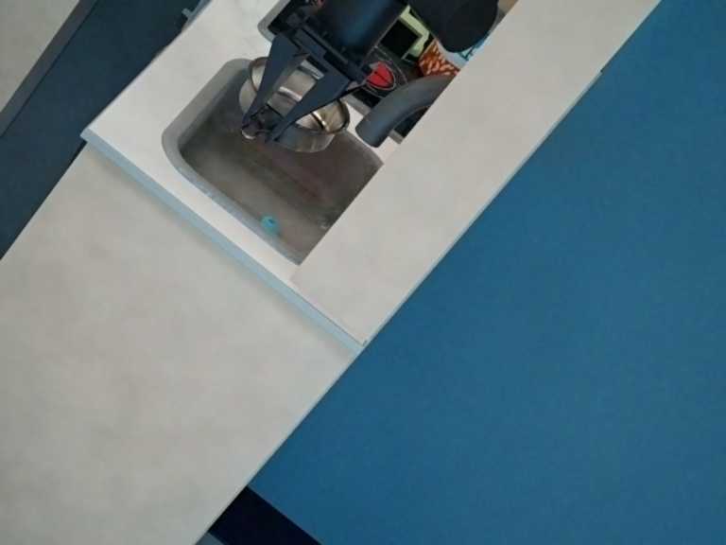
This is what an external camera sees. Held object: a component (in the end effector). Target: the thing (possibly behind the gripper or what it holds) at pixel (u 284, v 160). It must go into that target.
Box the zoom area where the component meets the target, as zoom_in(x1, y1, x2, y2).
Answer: zoom_in(80, 0, 490, 410)
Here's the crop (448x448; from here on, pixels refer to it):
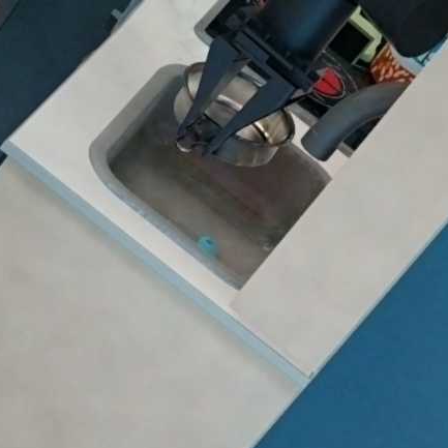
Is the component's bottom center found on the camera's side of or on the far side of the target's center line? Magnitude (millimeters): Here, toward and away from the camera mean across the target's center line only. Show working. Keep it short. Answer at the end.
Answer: Bottom at x=220, y=132, target at x=223, y=175
Gap along the axis ≈ 16.4 mm
Pushed straight in, it lands at x=209, y=147
Its miss has a component of 12.7 px away from the camera
Scale that way ≈ 0.59 px/mm
Offset = 12.7 / 0.59 = 21.5 mm
Answer: far side, 21.5 mm
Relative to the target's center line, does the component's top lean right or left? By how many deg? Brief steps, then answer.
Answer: Bottom at x=220, y=132
30 mm back along its center line: x=239, y=103
If it were straight, that would be at x=242, y=105
The difference has a component of 3.0 px left
At about 1.3 px/mm, that's 3.0 / 1.3 = 2.3 mm
Its top leans asin(2.3 / 30) = 4° that way, so its bottom points right
Answer: left, 4°
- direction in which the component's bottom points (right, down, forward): [-0.50, 0.71, 0.50]
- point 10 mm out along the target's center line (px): x=230, y=166
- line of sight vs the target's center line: 62°
